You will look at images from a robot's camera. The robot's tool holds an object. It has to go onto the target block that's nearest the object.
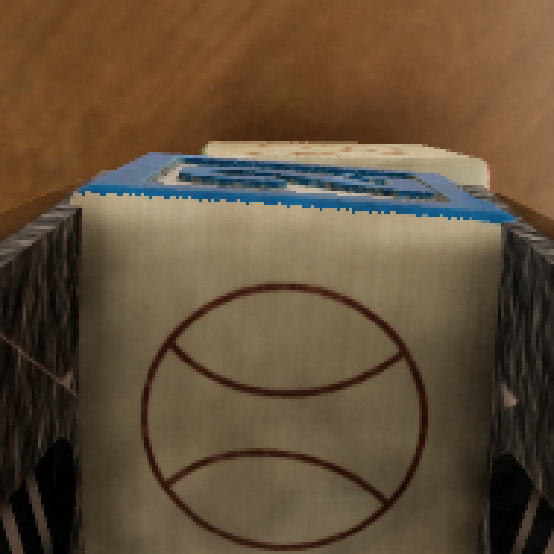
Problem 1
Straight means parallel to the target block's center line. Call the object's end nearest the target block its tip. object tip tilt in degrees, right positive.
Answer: 5
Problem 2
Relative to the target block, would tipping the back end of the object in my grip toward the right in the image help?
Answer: Yes
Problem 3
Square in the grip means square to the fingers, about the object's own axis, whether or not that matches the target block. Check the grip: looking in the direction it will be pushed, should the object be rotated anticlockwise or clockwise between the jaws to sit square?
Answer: It should be rotated anticlockwise between the jaws.
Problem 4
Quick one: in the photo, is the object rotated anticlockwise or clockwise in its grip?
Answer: It's rotated clockwise in its grip.
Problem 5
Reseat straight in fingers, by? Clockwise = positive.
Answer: -2°
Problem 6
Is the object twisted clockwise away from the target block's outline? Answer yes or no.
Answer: Yes
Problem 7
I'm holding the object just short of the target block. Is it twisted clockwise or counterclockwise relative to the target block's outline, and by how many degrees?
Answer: Clockwise, 3 degrees.
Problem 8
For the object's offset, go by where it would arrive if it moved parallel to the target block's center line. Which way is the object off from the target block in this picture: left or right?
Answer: left
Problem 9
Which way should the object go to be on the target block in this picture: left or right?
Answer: right
